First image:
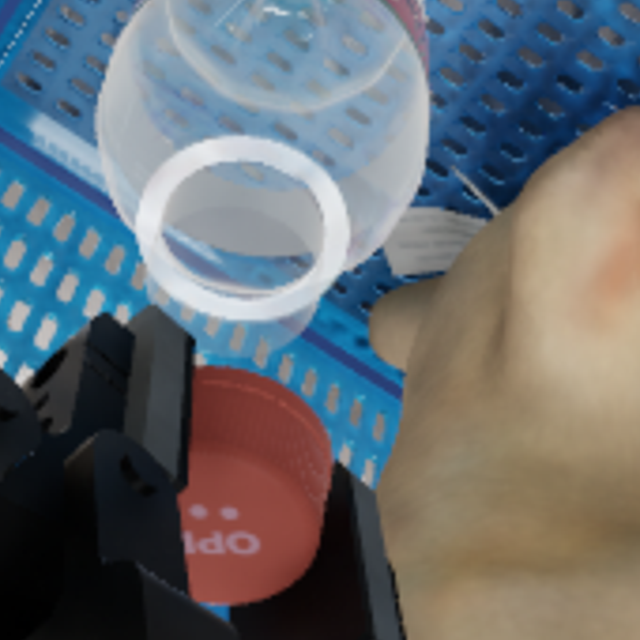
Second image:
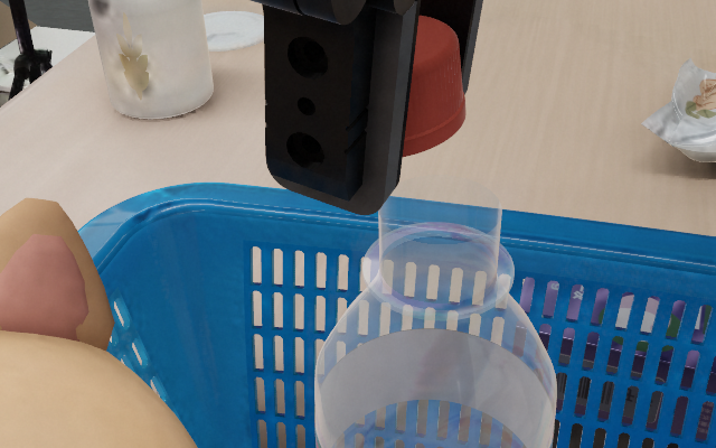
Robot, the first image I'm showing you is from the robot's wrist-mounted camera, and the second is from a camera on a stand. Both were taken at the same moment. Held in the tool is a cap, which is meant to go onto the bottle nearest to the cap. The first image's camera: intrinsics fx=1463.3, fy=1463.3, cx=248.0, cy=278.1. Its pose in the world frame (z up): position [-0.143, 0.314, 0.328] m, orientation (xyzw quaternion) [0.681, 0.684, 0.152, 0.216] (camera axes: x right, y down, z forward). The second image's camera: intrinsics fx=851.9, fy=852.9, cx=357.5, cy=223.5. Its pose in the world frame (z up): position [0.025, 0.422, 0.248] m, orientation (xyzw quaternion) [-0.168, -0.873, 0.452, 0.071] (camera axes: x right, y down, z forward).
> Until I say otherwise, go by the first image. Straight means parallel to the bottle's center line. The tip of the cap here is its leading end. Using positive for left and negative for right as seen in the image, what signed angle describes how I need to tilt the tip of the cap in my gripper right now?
2.0°
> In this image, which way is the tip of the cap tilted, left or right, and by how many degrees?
Right, 2.0 degrees
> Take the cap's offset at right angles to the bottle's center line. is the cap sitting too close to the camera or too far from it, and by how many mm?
too far from the camera, 12 mm
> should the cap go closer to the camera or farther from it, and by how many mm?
closer to the camera, 12 mm
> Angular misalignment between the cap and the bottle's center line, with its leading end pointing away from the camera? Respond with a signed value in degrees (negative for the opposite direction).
-5.8
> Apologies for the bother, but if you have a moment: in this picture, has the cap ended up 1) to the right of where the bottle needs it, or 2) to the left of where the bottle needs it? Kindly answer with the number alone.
1
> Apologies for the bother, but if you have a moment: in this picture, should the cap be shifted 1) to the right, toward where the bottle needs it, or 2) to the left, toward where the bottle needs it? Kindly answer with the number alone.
2
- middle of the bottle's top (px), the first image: (241, 234)
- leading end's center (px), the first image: (224, 450)
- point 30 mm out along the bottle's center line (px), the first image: (221, 342)
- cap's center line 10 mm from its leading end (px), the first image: (212, 503)
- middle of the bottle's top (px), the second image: (437, 264)
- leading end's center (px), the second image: (386, 119)
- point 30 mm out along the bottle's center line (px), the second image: (442, 141)
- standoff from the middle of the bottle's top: 38 mm
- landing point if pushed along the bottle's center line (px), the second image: (387, 281)
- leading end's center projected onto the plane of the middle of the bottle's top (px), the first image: (249, 302)
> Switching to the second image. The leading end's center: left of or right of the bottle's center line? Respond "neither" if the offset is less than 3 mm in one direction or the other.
left
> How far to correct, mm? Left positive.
-10 mm
